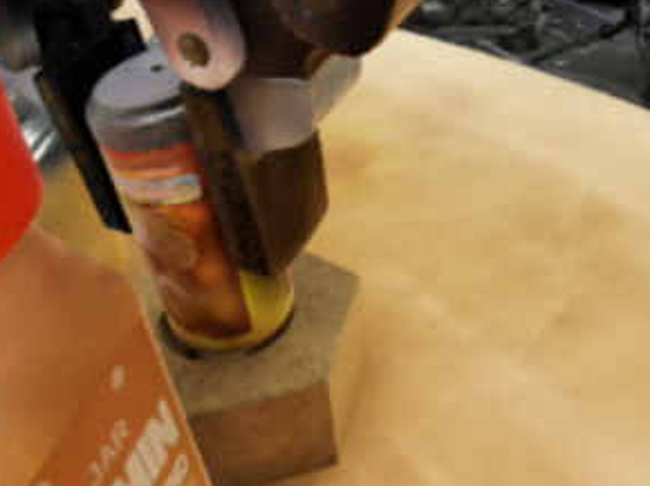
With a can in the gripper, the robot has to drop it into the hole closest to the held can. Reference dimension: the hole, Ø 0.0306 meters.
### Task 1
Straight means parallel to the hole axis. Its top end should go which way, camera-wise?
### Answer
Away from the camera.
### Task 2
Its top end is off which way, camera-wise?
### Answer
Toward the camera.
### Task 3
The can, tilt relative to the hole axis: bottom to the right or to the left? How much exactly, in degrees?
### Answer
3° right
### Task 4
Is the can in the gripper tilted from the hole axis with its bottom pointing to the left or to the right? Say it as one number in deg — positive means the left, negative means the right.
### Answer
-3
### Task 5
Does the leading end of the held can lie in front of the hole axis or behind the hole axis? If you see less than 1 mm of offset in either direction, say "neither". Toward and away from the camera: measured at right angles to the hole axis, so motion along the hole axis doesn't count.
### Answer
neither
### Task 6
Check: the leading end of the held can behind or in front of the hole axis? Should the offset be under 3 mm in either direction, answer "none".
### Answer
none
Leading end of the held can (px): [232, 307]
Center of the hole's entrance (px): [225, 312]
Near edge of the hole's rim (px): [238, 359]
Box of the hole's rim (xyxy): [158, 269, 294, 362]
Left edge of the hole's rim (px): [157, 330]
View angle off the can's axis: 46°
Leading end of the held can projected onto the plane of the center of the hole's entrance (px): [233, 311]
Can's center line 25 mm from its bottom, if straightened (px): [205, 209]
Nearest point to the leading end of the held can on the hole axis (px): [224, 308]
